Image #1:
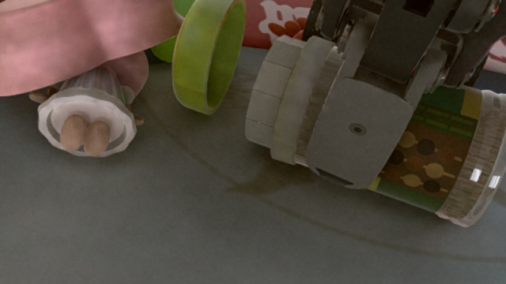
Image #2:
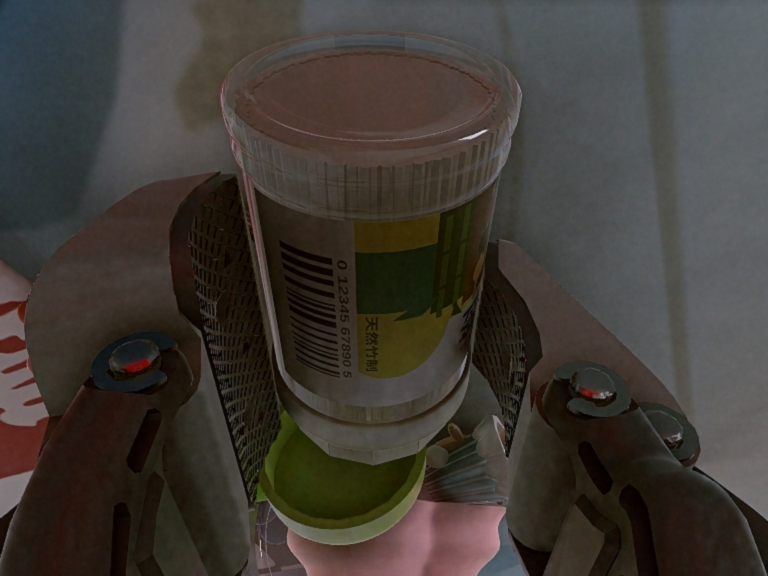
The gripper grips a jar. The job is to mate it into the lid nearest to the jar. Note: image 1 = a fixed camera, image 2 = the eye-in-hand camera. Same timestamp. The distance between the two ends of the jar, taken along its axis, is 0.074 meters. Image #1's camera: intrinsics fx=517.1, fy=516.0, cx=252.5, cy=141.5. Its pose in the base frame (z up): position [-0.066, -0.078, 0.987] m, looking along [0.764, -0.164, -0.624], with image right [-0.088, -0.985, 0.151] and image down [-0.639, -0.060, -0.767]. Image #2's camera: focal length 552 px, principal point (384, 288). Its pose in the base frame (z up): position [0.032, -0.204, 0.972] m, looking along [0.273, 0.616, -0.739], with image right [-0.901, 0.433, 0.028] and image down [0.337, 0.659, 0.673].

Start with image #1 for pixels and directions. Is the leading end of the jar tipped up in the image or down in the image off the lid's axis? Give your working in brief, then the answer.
Leading end at (266, 89)
50 mm back along its center line: (412, 137)
If it were straight, that would be at (412, 132)
The difference has a component of 5.0 px down in the image
At about 3.13 px/mm, that's 5.0 / 3.13 = 1.6 mm
Its rear end leans asin(1.6 / 50) = 2° that way, so its leading end points up in the image
Final answer: Up

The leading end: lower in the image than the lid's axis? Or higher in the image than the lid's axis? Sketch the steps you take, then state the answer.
Leading end at (266, 89), lid at (226, 56)
Gap along the axis ≈ 17.8 mm
Pushed straight in, it lands at (216, 74)
Its miss has a component of 19.7 px down in the image
Scale that way ≈ 2.9 px/mm
Offset = 19.7 / 2.9 = 6.8 mm
Final answer: Lower

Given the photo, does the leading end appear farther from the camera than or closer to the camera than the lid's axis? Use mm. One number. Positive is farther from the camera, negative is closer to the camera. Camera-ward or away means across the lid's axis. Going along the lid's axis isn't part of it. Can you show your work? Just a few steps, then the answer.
Image #1: leading end at (266, 89), lid at (226, 56)
Image #2: leading end at (371, 392), lid at (340, 444)
Let g be the gap along the axis, d the offset away from image #1's camera, and s the offset downward in image #1
s ≈ 6.8 mm
In image #1 it looks 15.8 mm out along the axis: 0.98 g + 0.22 d = 15.8
In image #2 it looks 9.6 mm across the axis (right is positive): -0.71 d + 0.7 s = 9.6
Solving: g = 17.7 mm, d = -6.8 mm
Final answer: -6.8

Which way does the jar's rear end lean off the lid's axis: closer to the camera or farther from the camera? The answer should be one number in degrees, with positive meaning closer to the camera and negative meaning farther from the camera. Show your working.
If it were straight, the jar would be seen about 82° from end-on
It's seen about 78° from end-on
Its rear end leans 82 - 78 = 4° closer to the camera, so its leading end points farther from the camera
Final answer: 4
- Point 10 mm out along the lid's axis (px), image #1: (253, 64)
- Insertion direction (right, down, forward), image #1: [-0.95, -0.29, 0.13]
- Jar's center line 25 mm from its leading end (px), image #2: (371, 317)
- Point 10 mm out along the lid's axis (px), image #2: (335, 421)
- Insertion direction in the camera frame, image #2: [0.07, 0.74, 0.67]
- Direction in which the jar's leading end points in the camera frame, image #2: [-0.01, 0.73, 0.68]
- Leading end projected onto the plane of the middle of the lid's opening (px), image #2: (377, 434)
